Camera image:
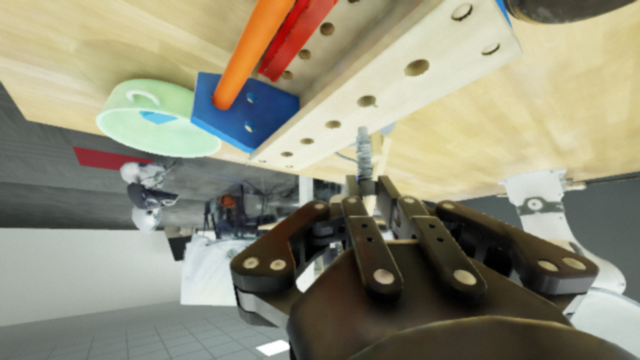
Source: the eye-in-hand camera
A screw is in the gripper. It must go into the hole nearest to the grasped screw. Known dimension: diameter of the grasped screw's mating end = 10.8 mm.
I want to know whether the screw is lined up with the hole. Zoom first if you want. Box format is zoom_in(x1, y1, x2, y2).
zoom_in(300, 80, 410, 190)
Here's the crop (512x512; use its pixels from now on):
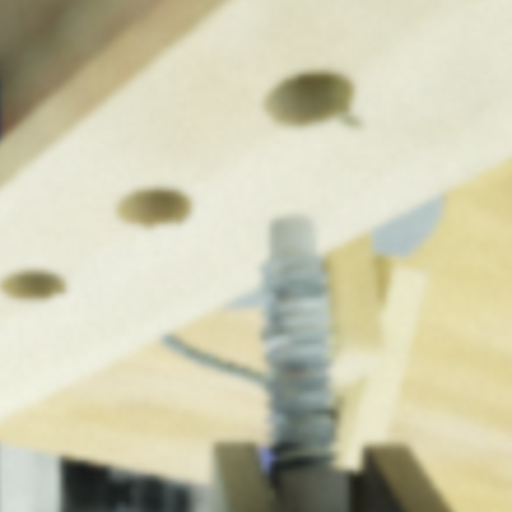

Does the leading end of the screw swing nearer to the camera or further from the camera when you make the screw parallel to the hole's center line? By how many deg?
9° further

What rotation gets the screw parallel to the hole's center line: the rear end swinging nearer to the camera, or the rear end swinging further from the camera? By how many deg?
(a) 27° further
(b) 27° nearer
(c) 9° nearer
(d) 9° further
c

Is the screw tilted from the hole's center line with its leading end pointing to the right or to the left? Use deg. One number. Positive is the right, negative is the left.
3

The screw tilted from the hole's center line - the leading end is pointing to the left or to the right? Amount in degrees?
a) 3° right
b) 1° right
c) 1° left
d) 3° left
a

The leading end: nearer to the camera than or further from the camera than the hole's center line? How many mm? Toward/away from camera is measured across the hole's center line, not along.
4.4 mm further

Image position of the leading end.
(291, 221)

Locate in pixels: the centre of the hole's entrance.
(309, 101)

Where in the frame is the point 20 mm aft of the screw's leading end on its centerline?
(297, 343)

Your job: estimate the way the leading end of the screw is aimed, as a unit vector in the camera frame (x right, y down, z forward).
[-0.03, -0.99, 0.12]

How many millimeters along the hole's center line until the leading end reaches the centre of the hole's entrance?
18.5 mm

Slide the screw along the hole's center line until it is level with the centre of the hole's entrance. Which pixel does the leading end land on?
(281, 121)

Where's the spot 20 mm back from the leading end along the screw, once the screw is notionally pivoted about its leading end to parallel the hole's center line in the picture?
(302, 336)
